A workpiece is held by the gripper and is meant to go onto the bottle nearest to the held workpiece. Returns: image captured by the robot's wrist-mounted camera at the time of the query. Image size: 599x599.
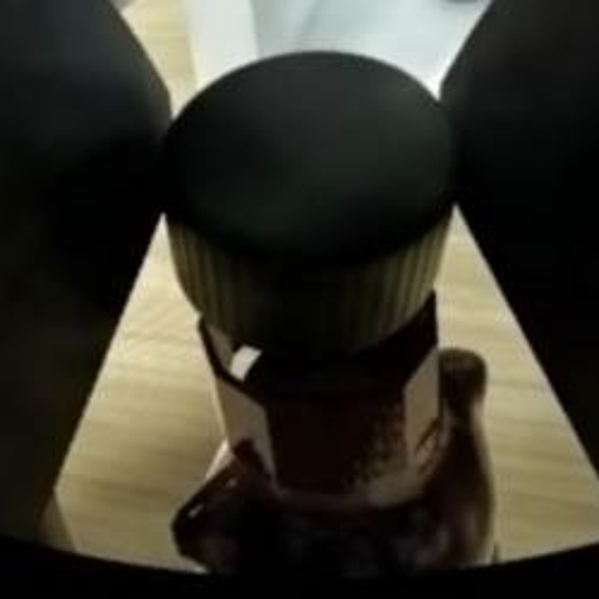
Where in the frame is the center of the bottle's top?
(315, 308)
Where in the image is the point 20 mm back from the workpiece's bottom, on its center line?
(305, 134)
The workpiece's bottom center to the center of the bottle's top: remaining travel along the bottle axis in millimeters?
9 mm
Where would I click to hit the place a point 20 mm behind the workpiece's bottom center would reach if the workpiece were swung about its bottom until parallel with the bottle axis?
(293, 108)
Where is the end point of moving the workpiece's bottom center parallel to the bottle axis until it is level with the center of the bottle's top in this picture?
(312, 279)
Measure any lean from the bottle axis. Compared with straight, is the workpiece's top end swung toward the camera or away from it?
The top end is swung toward the camera.
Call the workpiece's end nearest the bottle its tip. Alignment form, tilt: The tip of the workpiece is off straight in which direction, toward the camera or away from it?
The tip is off straight by 16° away from the camera.
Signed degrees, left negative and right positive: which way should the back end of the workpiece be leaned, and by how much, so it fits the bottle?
-3°
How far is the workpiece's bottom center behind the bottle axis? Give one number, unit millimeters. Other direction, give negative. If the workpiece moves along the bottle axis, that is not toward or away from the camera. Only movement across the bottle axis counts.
6
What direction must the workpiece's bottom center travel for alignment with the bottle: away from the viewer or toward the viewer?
Toward
